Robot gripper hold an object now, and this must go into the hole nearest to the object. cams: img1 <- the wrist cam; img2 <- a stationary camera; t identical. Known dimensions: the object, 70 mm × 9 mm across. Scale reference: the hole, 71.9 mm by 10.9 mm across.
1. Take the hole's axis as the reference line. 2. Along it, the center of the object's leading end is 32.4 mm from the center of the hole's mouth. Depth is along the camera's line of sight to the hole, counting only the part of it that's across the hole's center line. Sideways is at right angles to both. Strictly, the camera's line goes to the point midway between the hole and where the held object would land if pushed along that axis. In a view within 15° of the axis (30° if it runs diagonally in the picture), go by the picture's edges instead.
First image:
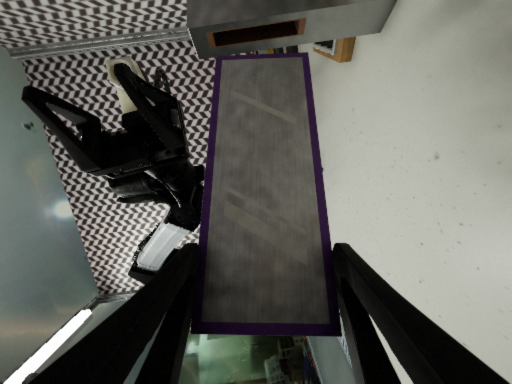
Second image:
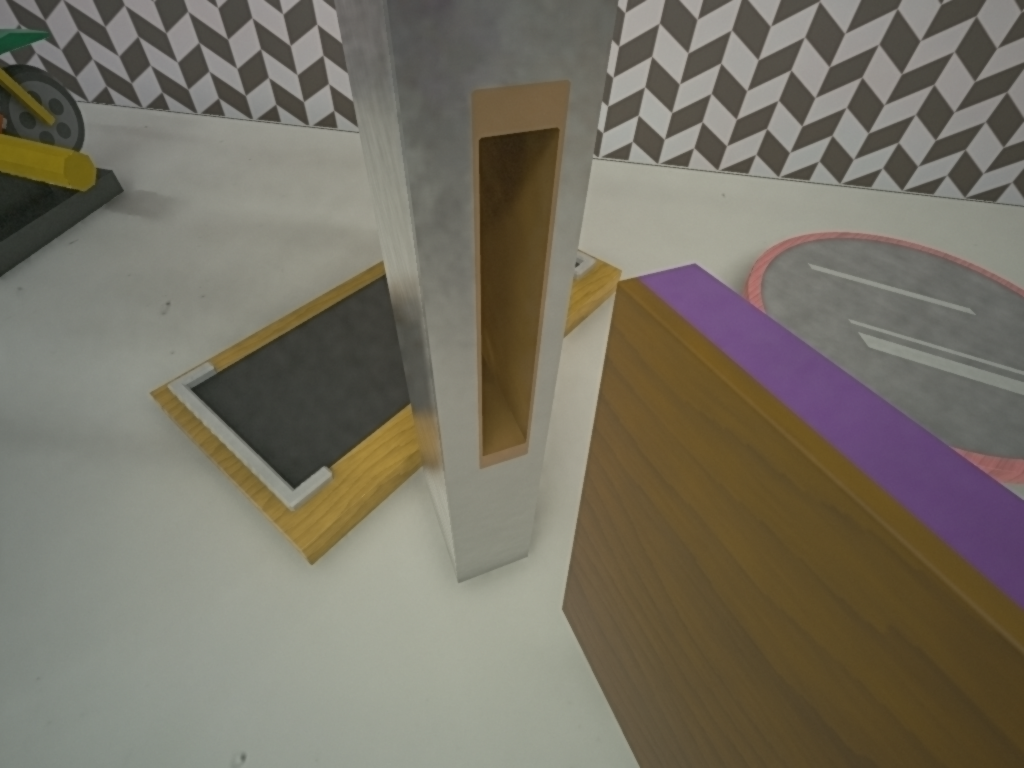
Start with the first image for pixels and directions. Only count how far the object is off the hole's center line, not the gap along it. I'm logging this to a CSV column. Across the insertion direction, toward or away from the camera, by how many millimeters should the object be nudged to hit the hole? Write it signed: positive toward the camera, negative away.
-2
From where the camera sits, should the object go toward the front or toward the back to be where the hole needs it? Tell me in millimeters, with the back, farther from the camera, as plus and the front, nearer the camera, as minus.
+2 mm
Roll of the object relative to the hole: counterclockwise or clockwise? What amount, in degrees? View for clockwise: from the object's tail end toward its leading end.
1° clockwise
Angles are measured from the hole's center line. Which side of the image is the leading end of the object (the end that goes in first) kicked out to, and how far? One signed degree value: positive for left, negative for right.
-7°
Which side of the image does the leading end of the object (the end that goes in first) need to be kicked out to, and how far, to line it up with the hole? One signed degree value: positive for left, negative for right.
7°
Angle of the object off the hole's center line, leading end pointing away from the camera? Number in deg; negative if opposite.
+2
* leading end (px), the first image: [261, 59]
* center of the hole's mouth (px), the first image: [256, 33]
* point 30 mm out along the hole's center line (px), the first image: [261, 59]
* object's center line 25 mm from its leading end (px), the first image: [262, 84]
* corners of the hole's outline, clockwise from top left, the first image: [212, 32], [299, 19], [297, 34], [215, 46]
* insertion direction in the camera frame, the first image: [-0.12, -0.94, 0.30]
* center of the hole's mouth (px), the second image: [510, 339]
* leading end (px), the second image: [607, 489]
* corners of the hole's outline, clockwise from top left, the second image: [478, 137], [560, 126], [526, 442], [482, 456]
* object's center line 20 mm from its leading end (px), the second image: [697, 623]
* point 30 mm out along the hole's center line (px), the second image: [587, 478]
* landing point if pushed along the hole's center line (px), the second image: [519, 338]
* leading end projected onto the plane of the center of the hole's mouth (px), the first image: [256, 31]
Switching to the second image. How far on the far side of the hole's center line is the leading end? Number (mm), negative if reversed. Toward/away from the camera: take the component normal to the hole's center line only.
+1
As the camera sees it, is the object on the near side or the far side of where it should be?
the far side
